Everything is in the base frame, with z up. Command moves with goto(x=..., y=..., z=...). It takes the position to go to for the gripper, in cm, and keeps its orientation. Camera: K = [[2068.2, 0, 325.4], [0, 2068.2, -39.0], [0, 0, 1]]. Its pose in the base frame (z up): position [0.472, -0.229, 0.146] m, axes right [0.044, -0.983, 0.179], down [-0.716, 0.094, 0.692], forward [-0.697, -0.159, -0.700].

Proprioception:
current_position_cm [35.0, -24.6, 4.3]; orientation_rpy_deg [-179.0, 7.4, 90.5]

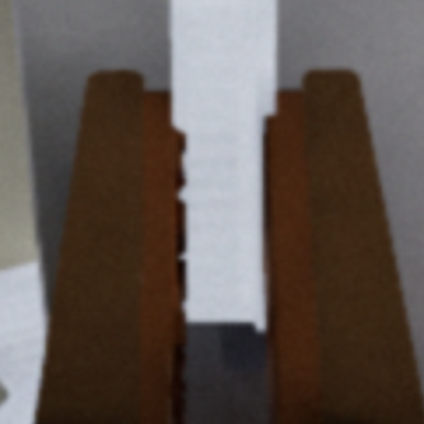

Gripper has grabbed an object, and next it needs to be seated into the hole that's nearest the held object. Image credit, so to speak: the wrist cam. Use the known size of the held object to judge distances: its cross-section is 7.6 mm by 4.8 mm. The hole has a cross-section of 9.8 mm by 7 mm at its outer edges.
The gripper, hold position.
goto(x=35.0, y=-24.6, z=4.3)
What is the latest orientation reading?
[-179.0, 7.4, 90.5]
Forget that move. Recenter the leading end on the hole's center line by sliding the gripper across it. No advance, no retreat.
goto(x=35.0, y=-25.0, z=4.4)
